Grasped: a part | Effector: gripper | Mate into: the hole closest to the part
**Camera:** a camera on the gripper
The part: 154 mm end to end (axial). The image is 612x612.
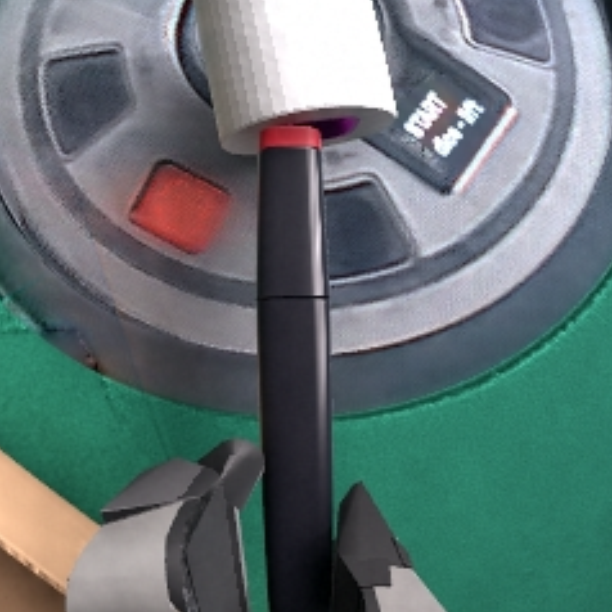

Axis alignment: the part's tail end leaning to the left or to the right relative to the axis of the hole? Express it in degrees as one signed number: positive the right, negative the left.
-8.7
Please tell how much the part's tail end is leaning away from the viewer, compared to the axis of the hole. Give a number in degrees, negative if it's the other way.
-6.8
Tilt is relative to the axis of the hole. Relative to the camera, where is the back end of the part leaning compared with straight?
Toward the camera
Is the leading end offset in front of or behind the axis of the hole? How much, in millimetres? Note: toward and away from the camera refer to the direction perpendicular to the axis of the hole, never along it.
Unclear from this view: probably between 14.0 mm in front and 3.0 mm in front. A closer look or another angle would help.
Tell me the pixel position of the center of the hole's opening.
(309, 132)
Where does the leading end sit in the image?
(288, 133)
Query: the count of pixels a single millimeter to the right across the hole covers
4.5
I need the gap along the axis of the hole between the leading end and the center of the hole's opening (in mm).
1.2
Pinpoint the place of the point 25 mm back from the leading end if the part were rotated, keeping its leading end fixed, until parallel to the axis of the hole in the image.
(309, 243)
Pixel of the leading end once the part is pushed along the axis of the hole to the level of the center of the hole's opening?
(287, 128)
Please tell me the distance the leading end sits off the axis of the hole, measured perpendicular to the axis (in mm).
8.2
